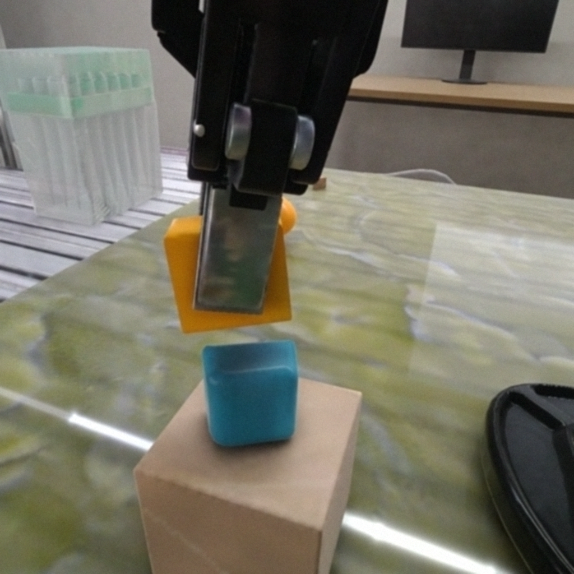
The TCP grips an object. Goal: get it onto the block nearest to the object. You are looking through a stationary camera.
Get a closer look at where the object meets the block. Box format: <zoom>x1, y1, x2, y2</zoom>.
<zoom>140, 230, 350, 440</zoom>
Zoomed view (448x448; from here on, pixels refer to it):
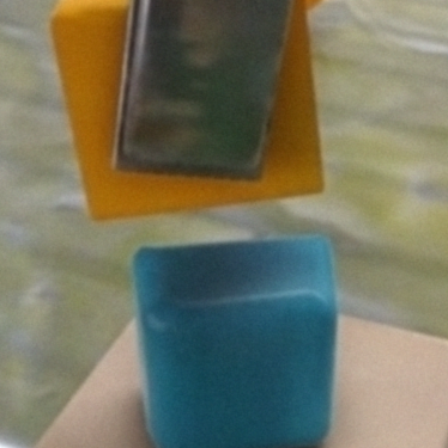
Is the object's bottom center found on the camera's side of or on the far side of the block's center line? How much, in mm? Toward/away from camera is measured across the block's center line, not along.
Far side, 7.6 mm
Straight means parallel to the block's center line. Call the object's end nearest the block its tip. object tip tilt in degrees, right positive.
6.5
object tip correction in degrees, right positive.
-6.5
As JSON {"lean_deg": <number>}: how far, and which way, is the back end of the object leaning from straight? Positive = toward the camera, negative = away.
{"lean_deg": -5.7}
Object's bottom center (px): (210, 182)
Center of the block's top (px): (237, 271)
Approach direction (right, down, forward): [-0.03, 0.88, 0.48]
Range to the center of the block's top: 15.2 cm
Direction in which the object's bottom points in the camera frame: [0.10, 0.91, 0.40]
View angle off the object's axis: 63.8°
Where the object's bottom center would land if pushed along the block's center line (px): (212, 242)
